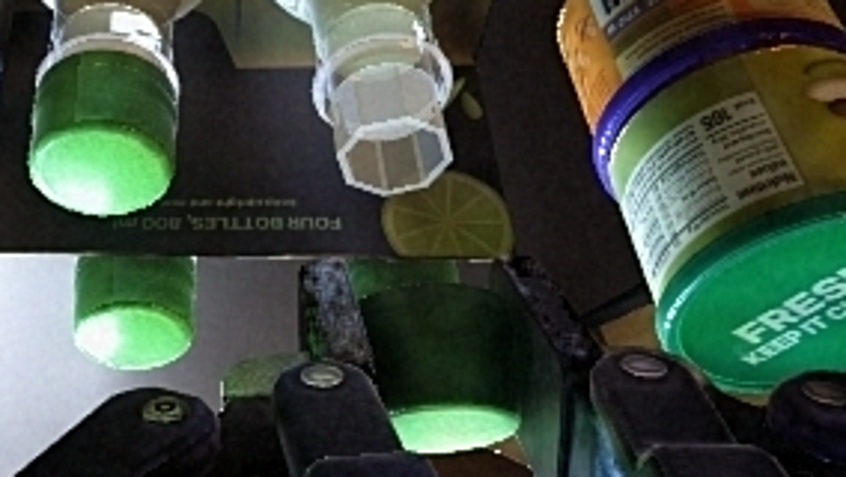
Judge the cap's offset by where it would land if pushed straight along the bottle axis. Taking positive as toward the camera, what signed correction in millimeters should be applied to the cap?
-2.2 mm
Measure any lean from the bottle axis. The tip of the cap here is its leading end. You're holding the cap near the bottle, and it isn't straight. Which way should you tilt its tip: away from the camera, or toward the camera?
away
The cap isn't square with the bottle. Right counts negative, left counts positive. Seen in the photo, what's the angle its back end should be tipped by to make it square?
-3°
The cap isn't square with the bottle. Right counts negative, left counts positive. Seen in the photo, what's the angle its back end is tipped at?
3°
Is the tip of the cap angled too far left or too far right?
Too far right
